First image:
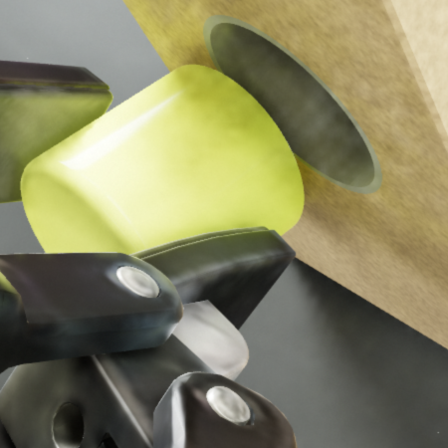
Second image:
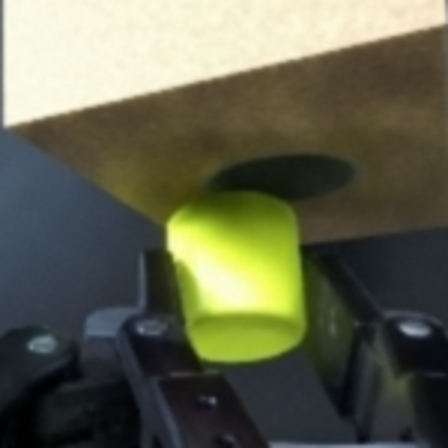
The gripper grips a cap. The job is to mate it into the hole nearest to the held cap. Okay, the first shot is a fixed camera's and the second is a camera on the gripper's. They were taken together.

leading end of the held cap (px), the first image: (233, 150)
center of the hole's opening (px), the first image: (291, 108)
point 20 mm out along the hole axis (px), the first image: (195, 204)
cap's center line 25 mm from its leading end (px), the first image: (110, 236)
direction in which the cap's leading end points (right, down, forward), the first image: [0.61, -0.55, 0.57]
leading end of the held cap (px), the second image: (231, 227)
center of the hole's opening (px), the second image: (280, 181)
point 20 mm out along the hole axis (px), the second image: (285, 269)
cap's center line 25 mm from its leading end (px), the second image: (237, 321)
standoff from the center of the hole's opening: 5.8 mm
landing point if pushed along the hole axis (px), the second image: (230, 204)
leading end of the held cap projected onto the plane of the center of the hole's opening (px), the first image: (258, 125)
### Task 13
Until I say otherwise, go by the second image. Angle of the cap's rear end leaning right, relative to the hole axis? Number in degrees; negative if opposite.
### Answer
1.4
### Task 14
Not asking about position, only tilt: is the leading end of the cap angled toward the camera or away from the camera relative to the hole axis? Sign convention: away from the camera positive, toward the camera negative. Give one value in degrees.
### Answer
16.6
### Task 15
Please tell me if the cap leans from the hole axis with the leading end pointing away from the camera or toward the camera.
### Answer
away
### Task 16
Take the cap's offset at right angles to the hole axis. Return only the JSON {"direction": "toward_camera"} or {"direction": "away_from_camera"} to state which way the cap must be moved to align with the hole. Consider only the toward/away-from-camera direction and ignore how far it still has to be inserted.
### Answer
{"direction": "toward_camera"}
